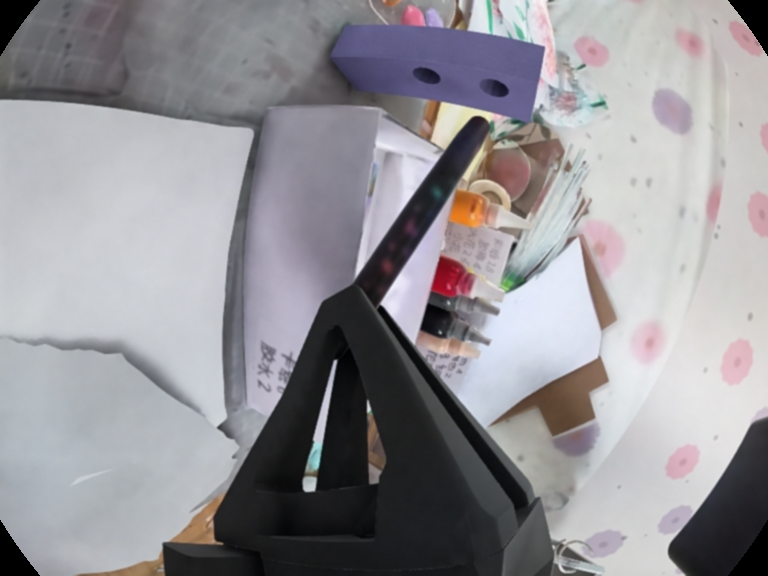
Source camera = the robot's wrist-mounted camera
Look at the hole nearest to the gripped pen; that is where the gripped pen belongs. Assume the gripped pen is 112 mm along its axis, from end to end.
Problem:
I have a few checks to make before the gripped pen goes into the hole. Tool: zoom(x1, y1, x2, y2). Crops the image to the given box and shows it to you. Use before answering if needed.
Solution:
zoom(390, 0, 610, 220)
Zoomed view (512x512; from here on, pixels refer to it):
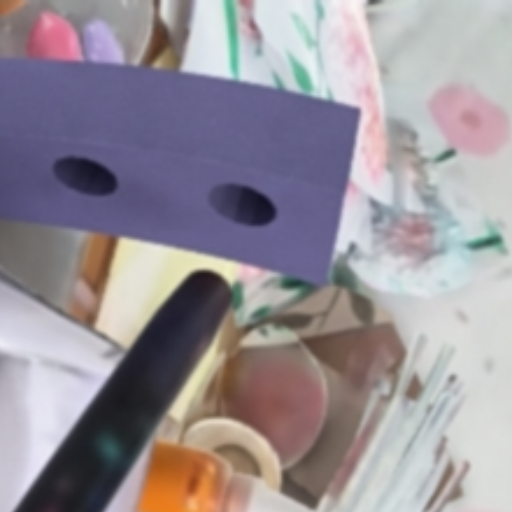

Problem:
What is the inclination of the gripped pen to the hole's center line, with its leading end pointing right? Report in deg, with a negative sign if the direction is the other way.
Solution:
13

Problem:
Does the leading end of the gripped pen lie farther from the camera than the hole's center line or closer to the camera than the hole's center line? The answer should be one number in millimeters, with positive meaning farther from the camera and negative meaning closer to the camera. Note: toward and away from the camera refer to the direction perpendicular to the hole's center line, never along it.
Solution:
-3.9

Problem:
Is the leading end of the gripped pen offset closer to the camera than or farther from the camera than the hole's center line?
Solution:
Closer

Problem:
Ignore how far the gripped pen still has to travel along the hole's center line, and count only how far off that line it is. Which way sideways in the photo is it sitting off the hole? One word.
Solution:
left

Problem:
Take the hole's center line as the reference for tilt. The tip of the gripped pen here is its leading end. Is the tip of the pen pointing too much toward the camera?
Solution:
No

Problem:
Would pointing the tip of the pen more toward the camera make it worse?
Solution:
No
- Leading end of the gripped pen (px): [214, 282]
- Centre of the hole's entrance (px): [241, 205]
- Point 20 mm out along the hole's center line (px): [218, 285]
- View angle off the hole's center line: 55 deg
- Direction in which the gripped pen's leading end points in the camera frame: [0.55, -0.83, 0.10]
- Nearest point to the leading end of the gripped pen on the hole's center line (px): [216, 293]
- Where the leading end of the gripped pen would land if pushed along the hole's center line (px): [240, 193]
